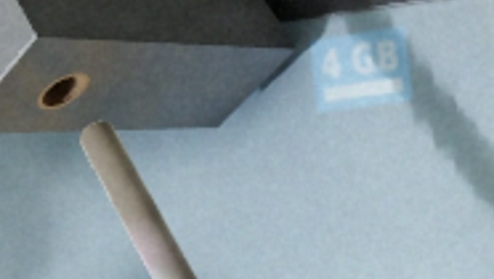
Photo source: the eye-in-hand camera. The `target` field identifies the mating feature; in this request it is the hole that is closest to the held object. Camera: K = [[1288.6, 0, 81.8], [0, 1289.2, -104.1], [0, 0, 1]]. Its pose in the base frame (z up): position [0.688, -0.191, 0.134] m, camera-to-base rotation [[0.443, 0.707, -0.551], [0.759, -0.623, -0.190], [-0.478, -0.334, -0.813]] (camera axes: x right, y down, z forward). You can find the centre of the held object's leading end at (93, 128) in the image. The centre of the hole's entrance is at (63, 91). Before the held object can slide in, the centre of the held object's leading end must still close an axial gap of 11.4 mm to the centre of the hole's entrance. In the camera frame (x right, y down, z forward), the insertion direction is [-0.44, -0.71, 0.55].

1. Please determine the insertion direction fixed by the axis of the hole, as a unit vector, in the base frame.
[-1.00, 0.00, 0.00]

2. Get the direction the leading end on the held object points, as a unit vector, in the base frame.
[-1.00, 0.00, -0.02]

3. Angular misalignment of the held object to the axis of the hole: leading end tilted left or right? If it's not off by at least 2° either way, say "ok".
ok

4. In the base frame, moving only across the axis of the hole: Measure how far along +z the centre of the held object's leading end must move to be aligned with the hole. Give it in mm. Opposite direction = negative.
-3.6

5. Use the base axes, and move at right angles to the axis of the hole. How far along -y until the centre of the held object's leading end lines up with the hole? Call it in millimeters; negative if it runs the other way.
2.8

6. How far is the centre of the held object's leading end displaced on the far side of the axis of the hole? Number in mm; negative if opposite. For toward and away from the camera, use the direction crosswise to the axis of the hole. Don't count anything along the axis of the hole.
-4.3

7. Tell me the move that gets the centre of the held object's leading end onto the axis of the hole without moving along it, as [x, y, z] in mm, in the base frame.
[0.0, -2.8, -3.6]
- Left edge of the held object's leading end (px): (77, 137)
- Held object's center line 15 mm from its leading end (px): (132, 199)
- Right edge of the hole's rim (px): (84, 79)
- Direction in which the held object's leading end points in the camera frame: [-0.43, -0.70, 0.56]
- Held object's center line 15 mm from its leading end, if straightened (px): (132, 199)
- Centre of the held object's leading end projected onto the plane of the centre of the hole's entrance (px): (65, 78)
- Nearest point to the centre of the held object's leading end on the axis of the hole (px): (91, 141)
